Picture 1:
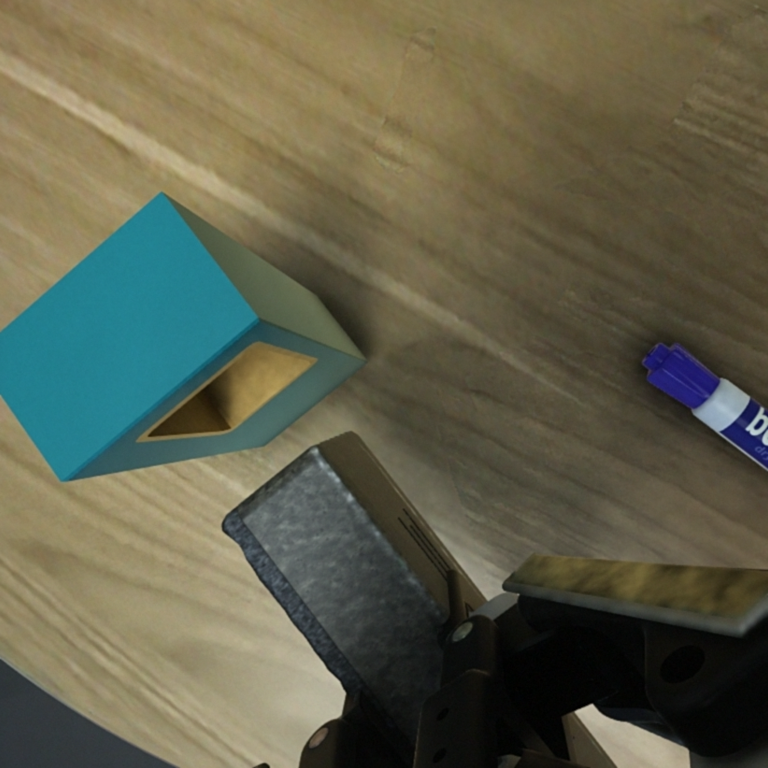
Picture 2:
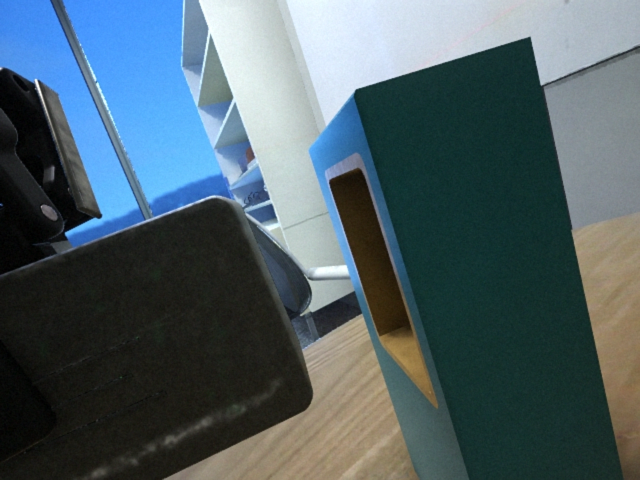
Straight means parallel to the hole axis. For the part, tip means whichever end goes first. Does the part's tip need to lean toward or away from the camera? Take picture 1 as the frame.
It needs to lean away from the camera.

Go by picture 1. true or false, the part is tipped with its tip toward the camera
true

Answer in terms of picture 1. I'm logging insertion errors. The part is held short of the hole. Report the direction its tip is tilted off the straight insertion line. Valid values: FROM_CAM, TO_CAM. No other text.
TO_CAM

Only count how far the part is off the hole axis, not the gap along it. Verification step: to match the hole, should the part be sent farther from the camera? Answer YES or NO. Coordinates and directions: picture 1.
YES

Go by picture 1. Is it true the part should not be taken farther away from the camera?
No
